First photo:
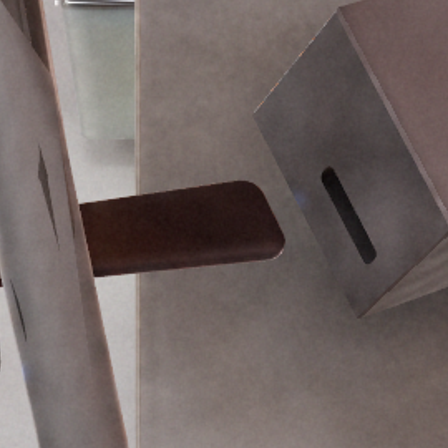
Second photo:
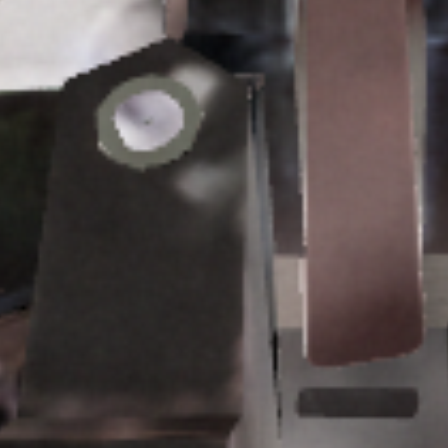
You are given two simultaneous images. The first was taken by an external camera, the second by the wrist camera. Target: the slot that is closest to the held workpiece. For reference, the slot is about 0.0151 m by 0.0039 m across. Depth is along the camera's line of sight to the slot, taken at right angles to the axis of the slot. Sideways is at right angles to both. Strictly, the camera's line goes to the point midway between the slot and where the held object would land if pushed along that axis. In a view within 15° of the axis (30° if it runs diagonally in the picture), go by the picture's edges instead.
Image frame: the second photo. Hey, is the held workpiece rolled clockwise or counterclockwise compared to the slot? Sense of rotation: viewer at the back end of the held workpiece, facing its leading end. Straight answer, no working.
Counterclockwise
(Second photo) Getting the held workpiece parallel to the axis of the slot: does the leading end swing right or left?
Right
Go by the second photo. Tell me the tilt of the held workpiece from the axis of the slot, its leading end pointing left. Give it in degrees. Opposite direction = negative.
11
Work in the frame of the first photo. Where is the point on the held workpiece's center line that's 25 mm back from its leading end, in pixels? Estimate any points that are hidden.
(107, 238)
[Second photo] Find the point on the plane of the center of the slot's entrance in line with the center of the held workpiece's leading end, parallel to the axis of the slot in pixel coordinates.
(384, 397)
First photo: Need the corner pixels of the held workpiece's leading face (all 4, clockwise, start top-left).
(258, 177), (292, 245), (287, 257), (254, 190)
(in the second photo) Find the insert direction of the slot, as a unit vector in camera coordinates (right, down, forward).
[0.31, 0.49, 0.81]
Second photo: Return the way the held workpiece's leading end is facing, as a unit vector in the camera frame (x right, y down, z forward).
[0.11, 0.53, 0.84]
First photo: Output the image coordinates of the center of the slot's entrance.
(348, 215)
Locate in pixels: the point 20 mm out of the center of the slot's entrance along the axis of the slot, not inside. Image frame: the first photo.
(233, 253)
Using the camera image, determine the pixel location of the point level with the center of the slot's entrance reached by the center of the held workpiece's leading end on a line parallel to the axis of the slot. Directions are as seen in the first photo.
(335, 197)
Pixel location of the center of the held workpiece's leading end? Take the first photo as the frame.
(273, 217)
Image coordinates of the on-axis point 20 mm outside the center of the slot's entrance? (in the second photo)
(317, 324)
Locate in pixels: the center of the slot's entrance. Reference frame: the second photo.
(356, 402)
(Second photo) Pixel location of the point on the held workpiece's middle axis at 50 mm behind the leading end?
(354, 84)
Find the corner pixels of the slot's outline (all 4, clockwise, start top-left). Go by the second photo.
(298, 387), (420, 388), (417, 418), (294, 416)
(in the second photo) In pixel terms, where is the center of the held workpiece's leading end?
(364, 355)
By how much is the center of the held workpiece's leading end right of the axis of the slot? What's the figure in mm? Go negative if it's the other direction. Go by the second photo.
3
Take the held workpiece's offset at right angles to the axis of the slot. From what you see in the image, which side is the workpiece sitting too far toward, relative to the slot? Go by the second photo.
The right
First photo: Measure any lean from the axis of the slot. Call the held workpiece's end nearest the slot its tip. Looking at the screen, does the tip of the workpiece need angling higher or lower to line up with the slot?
Higher
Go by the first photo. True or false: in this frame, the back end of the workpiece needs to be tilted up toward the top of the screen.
False
